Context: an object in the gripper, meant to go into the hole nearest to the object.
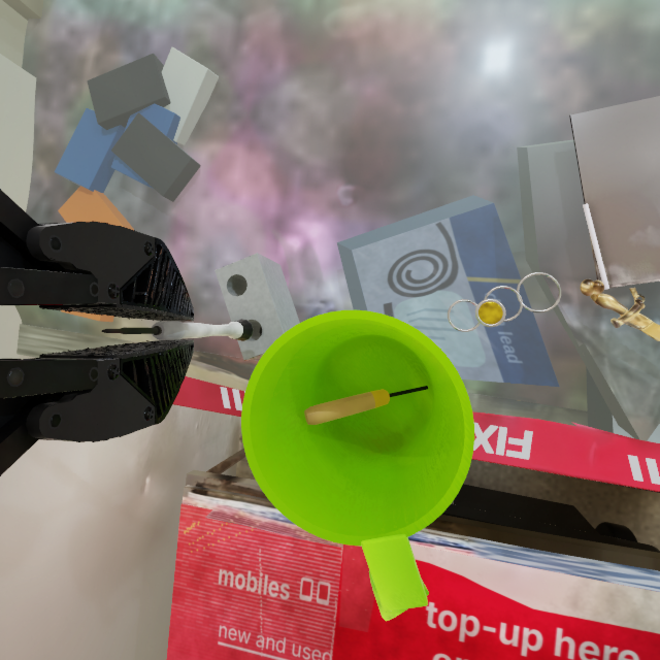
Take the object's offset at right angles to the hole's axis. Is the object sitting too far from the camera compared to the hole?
No

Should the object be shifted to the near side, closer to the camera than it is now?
No
